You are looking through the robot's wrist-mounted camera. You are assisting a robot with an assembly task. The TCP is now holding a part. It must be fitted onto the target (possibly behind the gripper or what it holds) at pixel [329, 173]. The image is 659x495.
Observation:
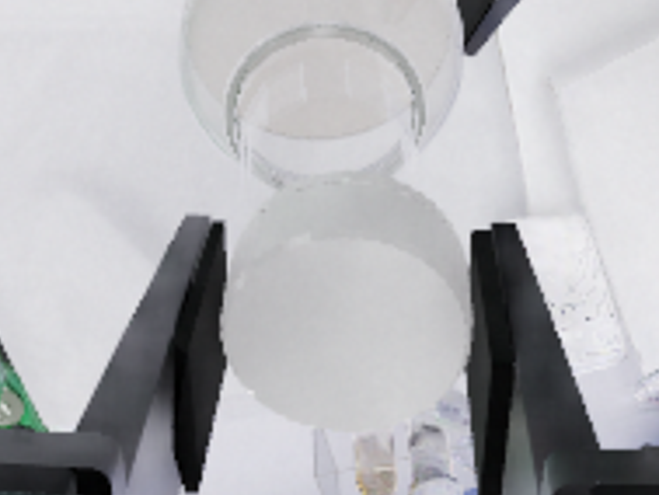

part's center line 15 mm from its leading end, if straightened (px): (354, 332)
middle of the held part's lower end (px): (349, 273)
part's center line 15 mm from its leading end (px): (346, 327)
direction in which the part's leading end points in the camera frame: [0.05, -0.54, 0.84]
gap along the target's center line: 31 mm
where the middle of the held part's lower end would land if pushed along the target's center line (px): (340, 172)
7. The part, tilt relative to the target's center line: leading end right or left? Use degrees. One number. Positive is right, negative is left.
4.2
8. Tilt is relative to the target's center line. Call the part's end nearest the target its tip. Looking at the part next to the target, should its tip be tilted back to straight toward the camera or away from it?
Its tip should be tilted back toward the camera.
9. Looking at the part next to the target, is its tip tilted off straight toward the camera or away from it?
Its tip is tilted off away from the camera.
